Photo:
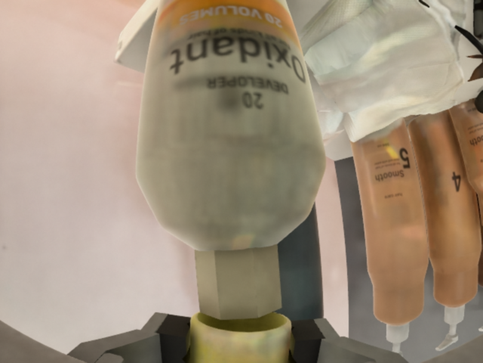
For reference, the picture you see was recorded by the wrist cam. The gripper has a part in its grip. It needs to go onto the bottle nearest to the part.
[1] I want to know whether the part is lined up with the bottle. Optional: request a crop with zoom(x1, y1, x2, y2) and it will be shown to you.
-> zoom(170, 193, 340, 363)
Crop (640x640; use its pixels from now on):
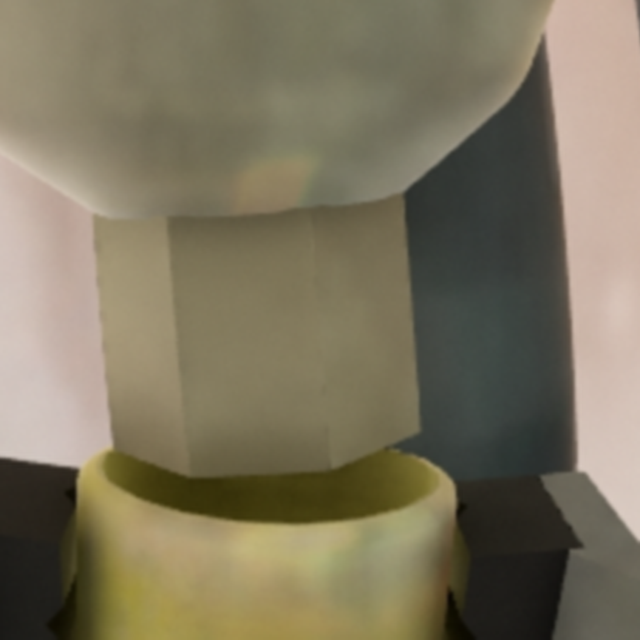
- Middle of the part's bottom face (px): x=268, y=470
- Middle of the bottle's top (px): x=268, y=427
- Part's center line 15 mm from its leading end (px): x=260, y=616
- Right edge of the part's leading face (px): x=453, y=471
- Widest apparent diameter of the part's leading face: 379 px
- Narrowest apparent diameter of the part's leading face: 101 px
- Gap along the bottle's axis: 3.8 mm
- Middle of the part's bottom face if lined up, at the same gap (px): x=272, y=464
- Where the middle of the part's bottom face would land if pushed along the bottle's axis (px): x=264, y=432
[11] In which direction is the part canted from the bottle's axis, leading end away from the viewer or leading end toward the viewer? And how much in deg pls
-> Away, 4 degrees
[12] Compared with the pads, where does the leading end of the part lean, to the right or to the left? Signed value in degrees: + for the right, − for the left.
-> 0
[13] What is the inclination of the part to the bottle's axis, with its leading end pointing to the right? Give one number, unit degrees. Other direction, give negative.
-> +7
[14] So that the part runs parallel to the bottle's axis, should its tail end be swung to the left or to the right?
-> Right
